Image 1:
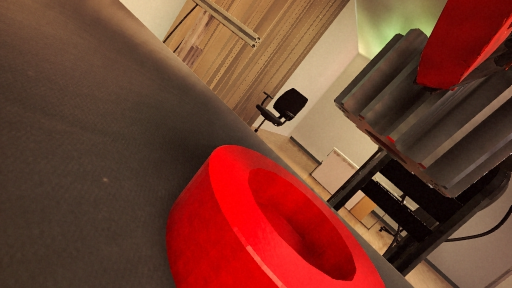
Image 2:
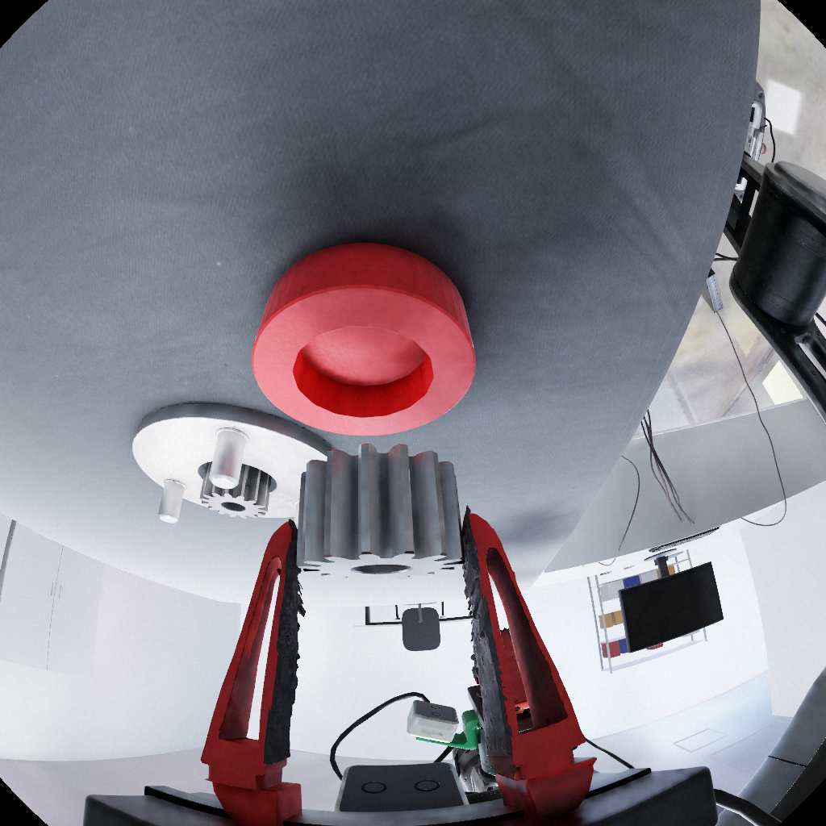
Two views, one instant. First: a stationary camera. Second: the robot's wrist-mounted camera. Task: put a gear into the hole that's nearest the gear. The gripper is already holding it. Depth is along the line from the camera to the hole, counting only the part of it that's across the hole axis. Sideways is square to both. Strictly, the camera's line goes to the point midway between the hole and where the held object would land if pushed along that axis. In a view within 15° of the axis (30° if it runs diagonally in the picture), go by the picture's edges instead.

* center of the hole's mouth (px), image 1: [301, 214]
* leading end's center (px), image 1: [384, 145]
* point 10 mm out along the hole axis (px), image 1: [321, 194]
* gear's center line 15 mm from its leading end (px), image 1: [424, 109]
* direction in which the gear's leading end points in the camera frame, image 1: [-0.64, 0.72, 0.26]
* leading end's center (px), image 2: [378, 478]
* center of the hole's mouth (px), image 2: [363, 378]
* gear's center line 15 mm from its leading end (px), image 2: [380, 530]
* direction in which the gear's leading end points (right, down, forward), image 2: [-0.06, -0.84, 0.53]
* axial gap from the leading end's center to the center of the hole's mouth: 34 mm
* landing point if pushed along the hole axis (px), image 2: [378, 382]
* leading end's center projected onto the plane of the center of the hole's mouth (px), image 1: [311, 219]

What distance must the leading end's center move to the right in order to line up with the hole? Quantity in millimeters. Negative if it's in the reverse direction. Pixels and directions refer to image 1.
-3

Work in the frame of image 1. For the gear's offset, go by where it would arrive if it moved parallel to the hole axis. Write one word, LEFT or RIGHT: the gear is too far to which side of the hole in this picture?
RIGHT

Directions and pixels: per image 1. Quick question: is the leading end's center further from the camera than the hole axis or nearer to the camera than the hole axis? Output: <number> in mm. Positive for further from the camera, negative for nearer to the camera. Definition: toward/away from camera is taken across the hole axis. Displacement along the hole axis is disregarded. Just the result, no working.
4

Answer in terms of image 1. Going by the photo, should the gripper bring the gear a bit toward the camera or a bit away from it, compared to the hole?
A bit toward the camera, 4 mm.

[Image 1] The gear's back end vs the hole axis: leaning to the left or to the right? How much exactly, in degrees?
2° right

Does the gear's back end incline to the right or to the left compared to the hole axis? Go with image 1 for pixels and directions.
right

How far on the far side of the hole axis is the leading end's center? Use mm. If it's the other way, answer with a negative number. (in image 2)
2

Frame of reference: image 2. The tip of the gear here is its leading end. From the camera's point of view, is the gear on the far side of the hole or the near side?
The far side
